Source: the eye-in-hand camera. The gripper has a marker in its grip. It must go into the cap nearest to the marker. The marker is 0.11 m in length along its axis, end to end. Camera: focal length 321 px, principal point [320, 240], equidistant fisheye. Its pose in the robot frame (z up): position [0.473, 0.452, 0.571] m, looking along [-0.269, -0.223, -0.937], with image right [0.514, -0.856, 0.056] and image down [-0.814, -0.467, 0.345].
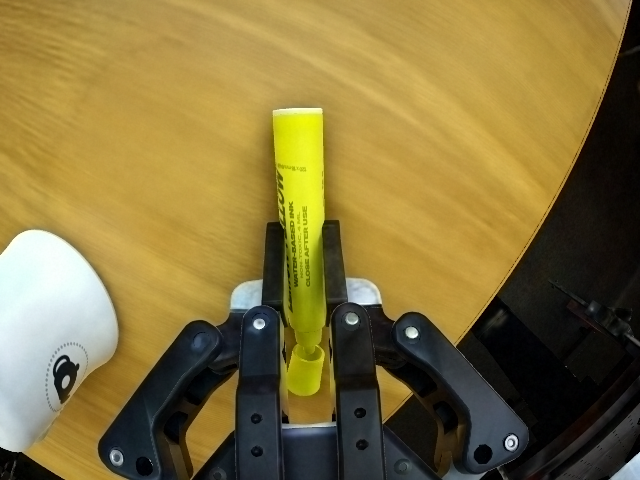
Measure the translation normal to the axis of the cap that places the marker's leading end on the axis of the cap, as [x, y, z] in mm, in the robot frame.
[-0.1, 0.2, -1.7]

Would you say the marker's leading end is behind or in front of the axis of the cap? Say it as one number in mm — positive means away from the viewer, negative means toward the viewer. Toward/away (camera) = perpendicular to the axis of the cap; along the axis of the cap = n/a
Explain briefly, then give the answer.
Leading end at [309, 353], cap at [308, 352]
Gap along the axis ≈ 0.4 mm
Pushed straight in, it lands at [309, 354]
Its miss has a component of 2.1 px toward the viewer
Scale that way ≈ 1.27 px/mm
Offset = 2.1 / 1.27 = 1.7 mm
Answer: -1.7

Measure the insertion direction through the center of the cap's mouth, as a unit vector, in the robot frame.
[-0.93, -0.36, 0.00]

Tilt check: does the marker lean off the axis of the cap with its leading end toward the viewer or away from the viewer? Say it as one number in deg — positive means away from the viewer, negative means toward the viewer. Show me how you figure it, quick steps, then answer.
If it were straight, the marker would be seen about 50° from end-on
It's seen about 49° from end-on
Its rear end leans 50 - 49 = 1° toward the viewer, so its leading end points away from the viewer
Answer: 1

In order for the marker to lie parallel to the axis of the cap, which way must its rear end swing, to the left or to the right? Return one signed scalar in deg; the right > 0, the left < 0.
11

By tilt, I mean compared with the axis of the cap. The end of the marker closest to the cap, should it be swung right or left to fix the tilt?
It should be swung left.
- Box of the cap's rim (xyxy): [295, 343, 321, 360]
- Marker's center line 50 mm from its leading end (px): [304, 260]
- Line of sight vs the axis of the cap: 51 deg
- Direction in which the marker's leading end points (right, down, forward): [0.03, 0.94, 0.35]
